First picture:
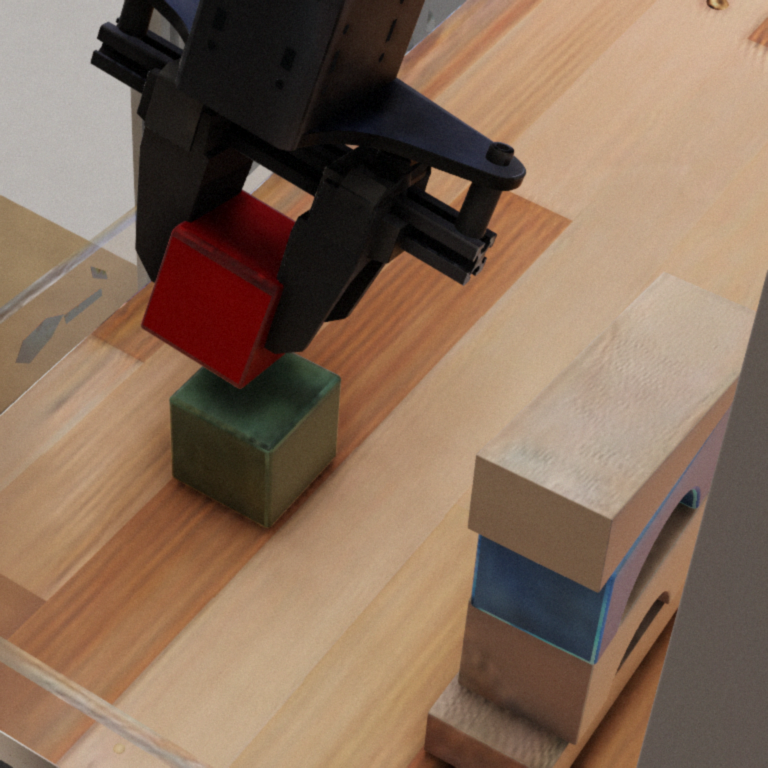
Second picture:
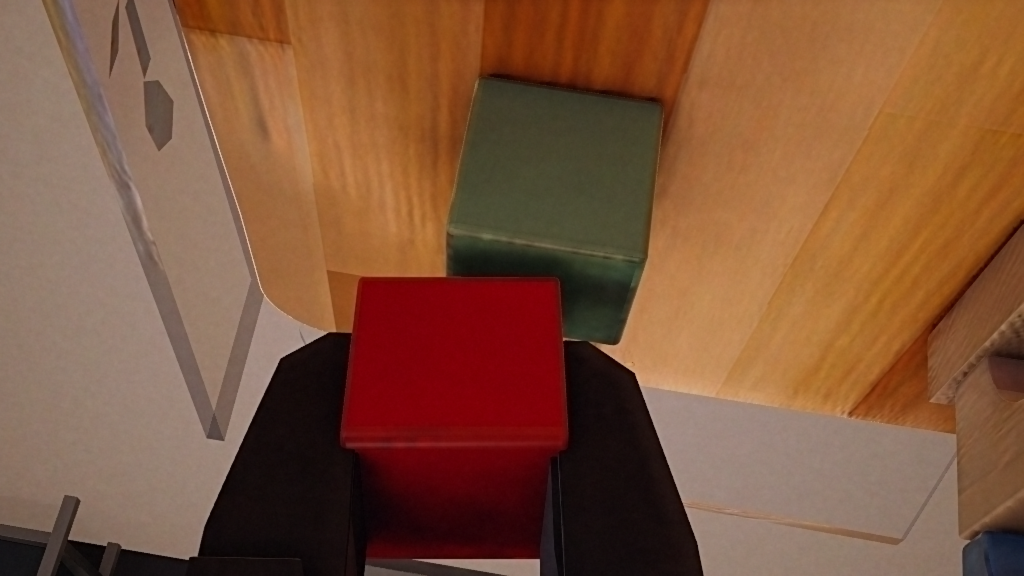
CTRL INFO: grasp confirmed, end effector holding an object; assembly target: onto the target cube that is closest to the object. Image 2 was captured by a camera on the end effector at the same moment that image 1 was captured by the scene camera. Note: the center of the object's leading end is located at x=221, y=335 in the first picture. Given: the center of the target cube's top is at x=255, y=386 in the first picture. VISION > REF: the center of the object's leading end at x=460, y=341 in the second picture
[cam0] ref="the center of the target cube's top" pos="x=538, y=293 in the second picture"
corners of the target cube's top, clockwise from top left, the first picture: x=166, y=397, x=242, y=323, x=344, y=375, x=270, y=452
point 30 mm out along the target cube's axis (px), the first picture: x=257, y=293
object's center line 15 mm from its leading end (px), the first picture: x=239, y=285
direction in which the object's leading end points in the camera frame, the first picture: [-0.33, 0.76, 0.56]
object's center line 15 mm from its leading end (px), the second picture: x=458, y=421
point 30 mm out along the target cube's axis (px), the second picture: x=508, y=478
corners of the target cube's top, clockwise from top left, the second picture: x=442, y=228, x=648, y=260, x=620, y=350, x=443, y=321
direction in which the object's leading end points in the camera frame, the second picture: [-0.01, -0.72, 0.69]
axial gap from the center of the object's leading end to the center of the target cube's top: 10.3 mm
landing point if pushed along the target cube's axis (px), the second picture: x=471, y=281
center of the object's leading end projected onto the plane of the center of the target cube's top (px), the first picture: x=221, y=366
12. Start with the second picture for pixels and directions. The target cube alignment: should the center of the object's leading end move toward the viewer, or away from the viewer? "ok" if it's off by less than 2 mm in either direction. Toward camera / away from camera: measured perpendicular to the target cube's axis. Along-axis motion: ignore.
ok
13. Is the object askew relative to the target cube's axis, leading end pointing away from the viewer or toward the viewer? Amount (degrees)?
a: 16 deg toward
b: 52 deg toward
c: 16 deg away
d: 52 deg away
c
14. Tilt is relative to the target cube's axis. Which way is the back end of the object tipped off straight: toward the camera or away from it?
The back end is tipped toward the camera.
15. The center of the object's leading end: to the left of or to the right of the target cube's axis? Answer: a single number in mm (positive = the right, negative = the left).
-10.4
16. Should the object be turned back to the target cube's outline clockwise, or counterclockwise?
clockwise
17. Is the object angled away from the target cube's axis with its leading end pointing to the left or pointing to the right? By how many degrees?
8 deg left
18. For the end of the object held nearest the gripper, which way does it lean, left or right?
right
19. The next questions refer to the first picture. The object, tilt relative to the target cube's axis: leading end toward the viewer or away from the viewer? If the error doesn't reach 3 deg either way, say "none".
toward
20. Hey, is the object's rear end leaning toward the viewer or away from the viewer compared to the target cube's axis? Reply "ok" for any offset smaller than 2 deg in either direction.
away
